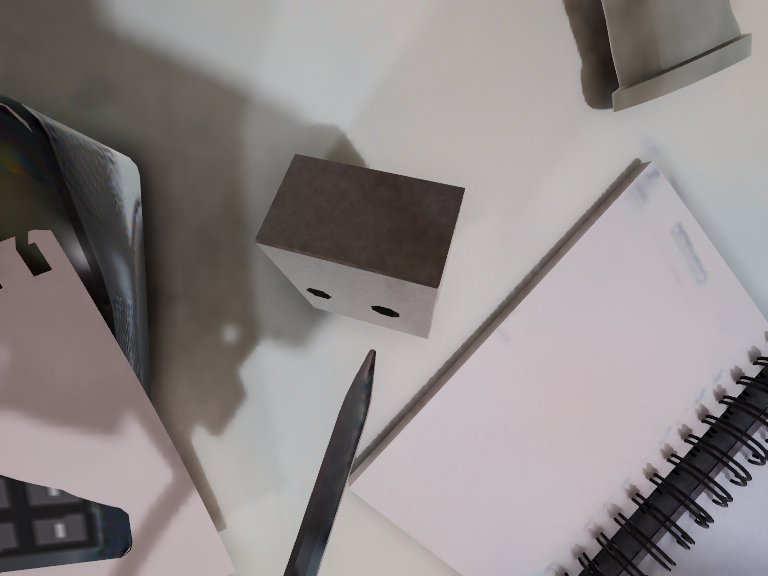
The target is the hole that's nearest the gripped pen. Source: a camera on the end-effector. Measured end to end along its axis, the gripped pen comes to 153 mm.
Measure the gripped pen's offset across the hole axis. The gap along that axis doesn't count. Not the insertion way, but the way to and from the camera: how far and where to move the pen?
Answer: 3.5 mm farther from the camera

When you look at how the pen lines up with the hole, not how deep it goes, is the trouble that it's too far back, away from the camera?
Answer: No

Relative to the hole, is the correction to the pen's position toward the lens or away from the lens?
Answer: Away from the lens

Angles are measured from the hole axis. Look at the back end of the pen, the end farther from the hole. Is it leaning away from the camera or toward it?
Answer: Away
